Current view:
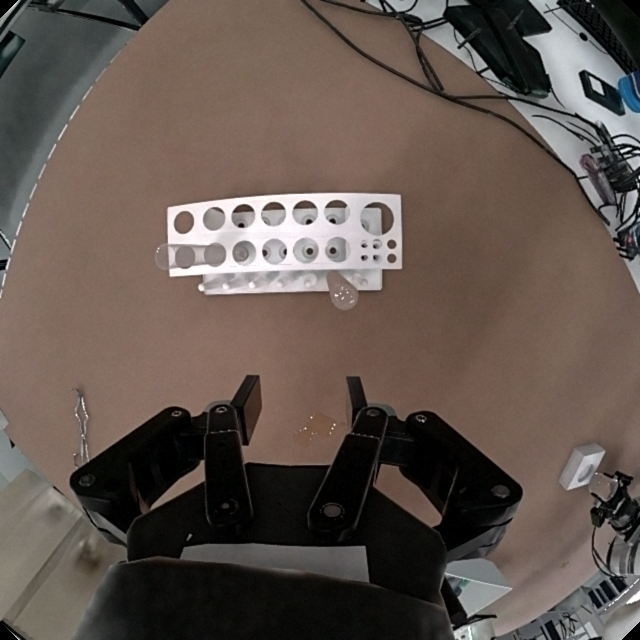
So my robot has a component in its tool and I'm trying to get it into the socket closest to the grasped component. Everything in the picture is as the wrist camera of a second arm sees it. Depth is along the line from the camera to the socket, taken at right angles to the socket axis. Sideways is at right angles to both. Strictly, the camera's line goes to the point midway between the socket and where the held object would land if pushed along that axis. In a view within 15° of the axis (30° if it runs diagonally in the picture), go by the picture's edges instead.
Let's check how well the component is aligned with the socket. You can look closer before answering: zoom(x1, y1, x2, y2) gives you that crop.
zoom(540, 420, 640, 520)
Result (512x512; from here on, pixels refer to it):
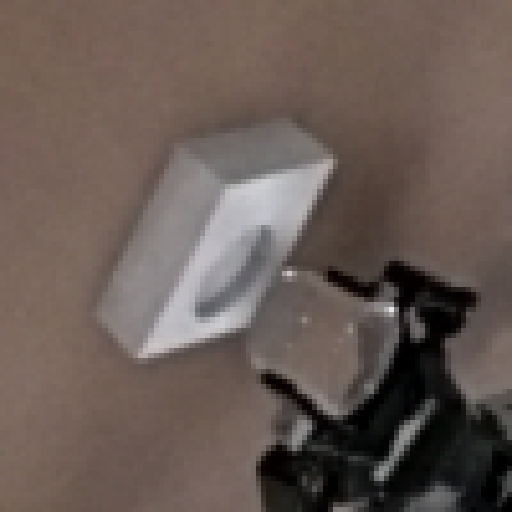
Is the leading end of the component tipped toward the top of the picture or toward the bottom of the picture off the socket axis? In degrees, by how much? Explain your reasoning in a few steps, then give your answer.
Leading end at (275, 316)
50 mm back along its center line: (348, 353)
If it were straight, that would be at (341, 381)
The difference has a component of 24.6 px toward the top of the picture
At about 2.49 px/mm, that's 24.6 / 2.49 = 9.9 mm
Its rear end leans asin(9.9 / 50) = 11° that way, so its leading end points toward the bottom of the picture
Answer: Down, 11°
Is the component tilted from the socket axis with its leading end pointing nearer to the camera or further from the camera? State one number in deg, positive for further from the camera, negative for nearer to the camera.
14
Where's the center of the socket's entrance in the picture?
(234, 273)
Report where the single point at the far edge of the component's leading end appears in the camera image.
(294, 331)
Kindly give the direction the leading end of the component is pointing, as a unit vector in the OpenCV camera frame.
[0.08, 0.09, 0.99]
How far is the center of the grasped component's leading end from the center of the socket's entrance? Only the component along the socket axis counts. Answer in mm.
Can't tell exactly at this size: probably 7 to 85 mm. A closer look would help.
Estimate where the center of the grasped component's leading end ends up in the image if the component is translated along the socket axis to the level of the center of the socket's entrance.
(247, 289)
